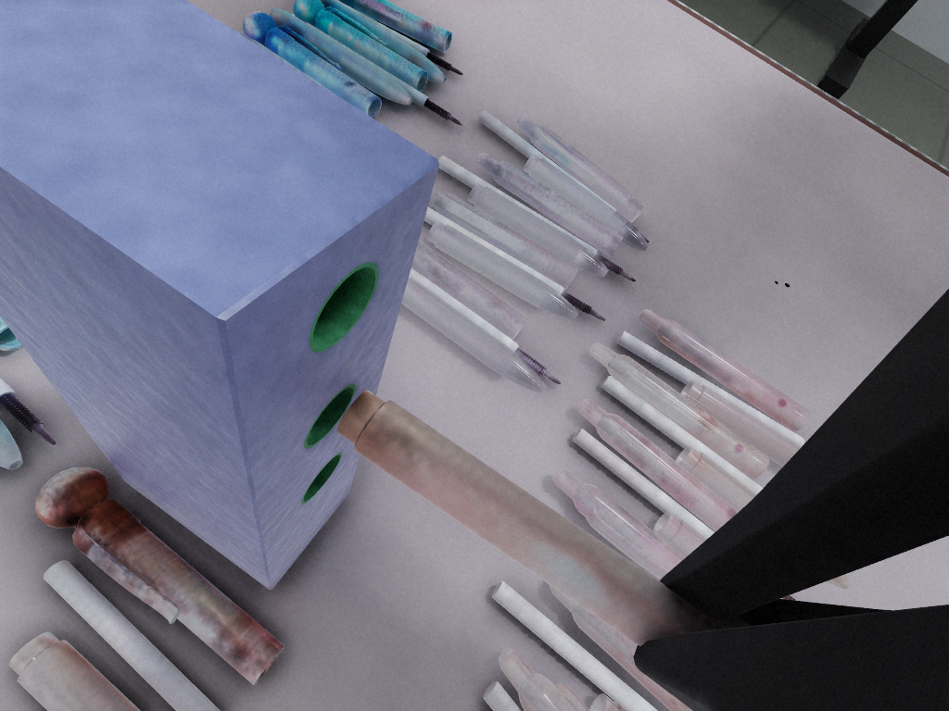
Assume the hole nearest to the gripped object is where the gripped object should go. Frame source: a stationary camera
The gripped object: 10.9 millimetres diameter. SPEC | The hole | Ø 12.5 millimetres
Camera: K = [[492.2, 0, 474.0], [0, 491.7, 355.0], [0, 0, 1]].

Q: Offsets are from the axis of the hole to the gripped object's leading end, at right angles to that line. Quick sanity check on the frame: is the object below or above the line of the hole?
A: Above
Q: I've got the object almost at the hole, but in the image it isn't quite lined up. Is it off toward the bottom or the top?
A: top
